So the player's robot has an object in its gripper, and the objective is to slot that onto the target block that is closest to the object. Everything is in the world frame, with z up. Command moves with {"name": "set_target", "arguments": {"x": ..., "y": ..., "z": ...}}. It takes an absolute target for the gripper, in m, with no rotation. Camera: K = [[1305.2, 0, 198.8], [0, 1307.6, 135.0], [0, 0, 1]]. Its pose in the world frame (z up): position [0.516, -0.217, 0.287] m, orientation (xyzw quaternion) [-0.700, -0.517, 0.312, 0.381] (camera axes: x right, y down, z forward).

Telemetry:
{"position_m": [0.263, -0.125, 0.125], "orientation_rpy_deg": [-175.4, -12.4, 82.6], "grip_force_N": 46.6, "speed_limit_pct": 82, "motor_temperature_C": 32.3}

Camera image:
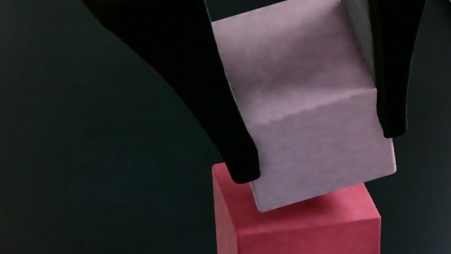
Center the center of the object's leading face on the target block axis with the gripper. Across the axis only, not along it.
{"name": "set_target", "arguments": {"x": 0.261, "y": -0.129, "z": 0.125}}

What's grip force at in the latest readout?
46.6 N
